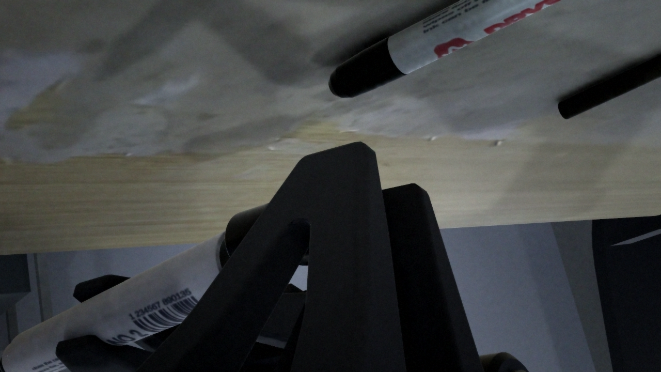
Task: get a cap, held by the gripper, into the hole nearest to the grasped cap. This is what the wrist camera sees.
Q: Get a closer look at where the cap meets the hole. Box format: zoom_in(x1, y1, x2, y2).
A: zoom_in(160, 210, 290, 340)
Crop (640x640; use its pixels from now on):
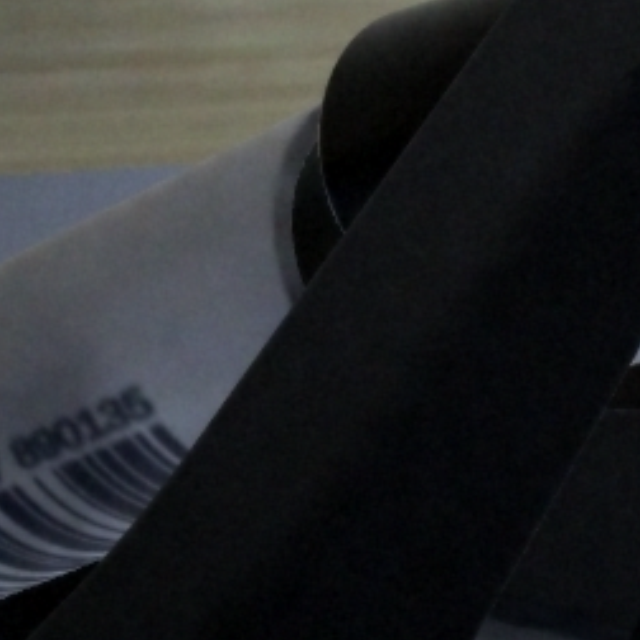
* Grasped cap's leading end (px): (428, 160)
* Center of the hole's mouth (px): (417, 247)
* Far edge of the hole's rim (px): (517, 200)
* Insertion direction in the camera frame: [-0.68, 0.33, 0.65]
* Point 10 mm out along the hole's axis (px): (573, 178)
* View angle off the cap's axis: 43°
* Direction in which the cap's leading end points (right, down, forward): [-0.73, 0.23, 0.64]
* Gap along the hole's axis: 6 mm
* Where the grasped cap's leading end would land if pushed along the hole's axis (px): (329, 206)

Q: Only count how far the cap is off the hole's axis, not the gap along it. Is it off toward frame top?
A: Yes

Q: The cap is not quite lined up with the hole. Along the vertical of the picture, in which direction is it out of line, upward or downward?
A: Upward

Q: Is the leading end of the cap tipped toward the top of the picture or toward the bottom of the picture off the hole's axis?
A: Up

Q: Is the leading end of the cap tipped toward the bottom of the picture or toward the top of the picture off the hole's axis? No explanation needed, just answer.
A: Up

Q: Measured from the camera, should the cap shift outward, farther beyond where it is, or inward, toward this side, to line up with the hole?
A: Outward

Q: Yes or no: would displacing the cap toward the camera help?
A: No

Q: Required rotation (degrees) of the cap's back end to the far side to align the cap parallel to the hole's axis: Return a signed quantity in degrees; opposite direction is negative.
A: -1
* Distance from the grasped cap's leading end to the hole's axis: 4 mm
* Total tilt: 6°
